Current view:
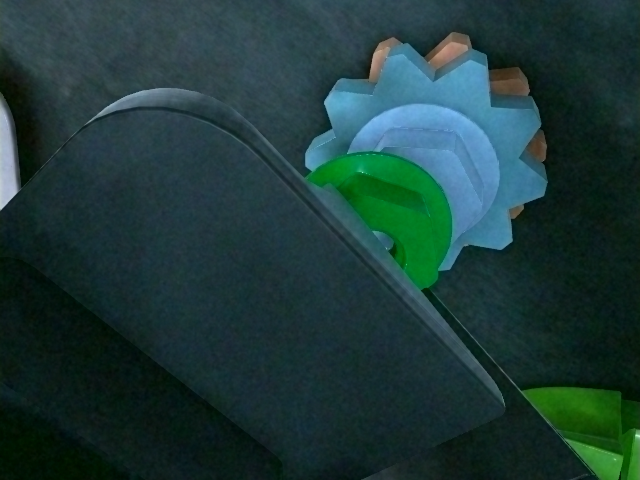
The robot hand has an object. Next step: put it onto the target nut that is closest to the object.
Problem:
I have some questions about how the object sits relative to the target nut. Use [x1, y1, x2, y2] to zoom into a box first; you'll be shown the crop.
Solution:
[180, 80, 570, 470]
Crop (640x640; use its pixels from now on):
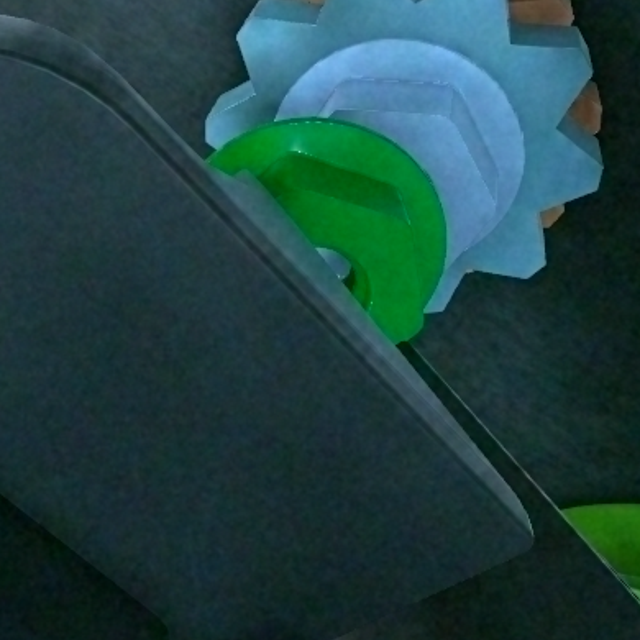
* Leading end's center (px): [306, 246]
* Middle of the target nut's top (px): [384, 201]
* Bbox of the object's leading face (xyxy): [170, 116, 444, 359]
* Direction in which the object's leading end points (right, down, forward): [0.01, -0.47, 0.88]
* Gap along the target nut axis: 6 mm
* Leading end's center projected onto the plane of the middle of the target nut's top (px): [314, 221]
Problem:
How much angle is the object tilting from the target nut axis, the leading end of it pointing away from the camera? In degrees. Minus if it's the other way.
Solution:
7.4
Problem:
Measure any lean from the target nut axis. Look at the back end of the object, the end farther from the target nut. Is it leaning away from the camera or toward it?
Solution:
Toward it
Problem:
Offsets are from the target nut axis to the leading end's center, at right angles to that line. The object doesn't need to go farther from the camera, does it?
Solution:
No, it doesn't.
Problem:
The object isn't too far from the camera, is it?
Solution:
Yes, it is.
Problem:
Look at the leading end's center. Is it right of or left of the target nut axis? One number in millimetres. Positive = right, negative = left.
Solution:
-8
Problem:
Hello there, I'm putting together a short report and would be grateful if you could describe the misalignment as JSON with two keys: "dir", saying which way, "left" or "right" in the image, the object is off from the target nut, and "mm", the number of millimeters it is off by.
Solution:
{"dir": "left", "mm": 8}
